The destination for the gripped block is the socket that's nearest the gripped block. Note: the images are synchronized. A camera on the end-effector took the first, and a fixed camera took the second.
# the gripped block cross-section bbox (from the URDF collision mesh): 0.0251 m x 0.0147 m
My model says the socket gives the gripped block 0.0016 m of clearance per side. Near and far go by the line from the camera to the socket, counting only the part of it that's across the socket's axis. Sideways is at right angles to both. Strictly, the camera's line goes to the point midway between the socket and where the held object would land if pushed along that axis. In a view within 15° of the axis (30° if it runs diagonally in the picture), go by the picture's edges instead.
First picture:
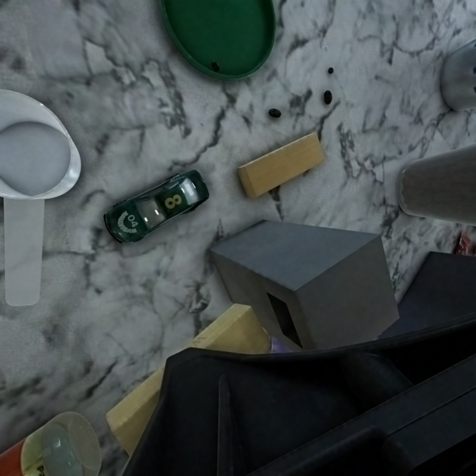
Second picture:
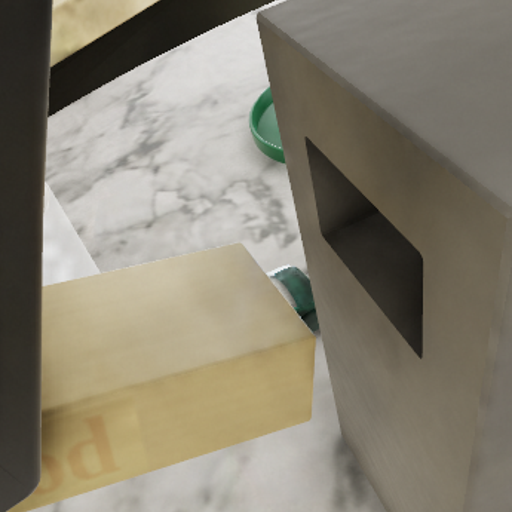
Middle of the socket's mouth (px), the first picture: (284, 319)
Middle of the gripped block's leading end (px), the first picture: (253, 323)
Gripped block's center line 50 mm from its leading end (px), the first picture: (176, 397)
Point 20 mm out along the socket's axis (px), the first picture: (252, 341)
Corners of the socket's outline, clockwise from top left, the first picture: (266, 291), (285, 303), (303, 349), (282, 333)
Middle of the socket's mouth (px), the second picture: (360, 242)
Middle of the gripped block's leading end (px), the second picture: (275, 325)
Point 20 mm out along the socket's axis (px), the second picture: (217, 306)
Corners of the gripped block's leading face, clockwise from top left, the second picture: (241, 239), (318, 336), (313, 422), (245, 317)
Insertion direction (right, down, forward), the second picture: [0.91, -0.41, 0.06]
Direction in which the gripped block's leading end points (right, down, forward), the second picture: [0.94, -0.24, 0.25]
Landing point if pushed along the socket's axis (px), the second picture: (359, 287)
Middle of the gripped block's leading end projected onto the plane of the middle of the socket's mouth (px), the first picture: (272, 310)
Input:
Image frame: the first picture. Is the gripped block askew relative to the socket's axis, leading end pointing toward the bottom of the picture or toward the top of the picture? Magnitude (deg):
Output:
Up, 9 deg
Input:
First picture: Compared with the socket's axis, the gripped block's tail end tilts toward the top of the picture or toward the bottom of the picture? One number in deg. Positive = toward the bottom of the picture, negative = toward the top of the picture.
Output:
9
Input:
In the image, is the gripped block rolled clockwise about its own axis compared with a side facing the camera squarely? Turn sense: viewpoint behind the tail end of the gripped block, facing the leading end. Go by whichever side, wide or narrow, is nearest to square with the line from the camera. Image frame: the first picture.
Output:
Yes
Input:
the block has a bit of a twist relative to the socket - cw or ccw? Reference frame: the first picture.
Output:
ccw
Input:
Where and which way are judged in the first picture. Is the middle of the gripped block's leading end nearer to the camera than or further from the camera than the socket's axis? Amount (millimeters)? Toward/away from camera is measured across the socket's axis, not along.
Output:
Further, 7 mm
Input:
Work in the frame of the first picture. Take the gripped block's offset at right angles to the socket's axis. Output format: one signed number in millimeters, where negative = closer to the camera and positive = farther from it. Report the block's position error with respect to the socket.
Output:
7
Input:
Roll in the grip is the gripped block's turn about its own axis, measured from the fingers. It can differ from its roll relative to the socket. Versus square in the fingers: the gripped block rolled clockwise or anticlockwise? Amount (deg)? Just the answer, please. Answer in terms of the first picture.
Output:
Anticlockwise, 8 deg
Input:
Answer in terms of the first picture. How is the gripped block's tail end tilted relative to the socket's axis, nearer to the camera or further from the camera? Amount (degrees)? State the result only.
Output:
Nearer, 11 deg
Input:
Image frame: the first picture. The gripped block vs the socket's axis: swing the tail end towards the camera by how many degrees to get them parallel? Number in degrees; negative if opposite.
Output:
-11
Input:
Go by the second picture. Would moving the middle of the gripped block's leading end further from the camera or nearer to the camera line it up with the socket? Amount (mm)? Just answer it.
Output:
Nearer, 8 mm
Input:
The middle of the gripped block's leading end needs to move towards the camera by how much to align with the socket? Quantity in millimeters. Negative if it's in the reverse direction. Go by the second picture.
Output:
8
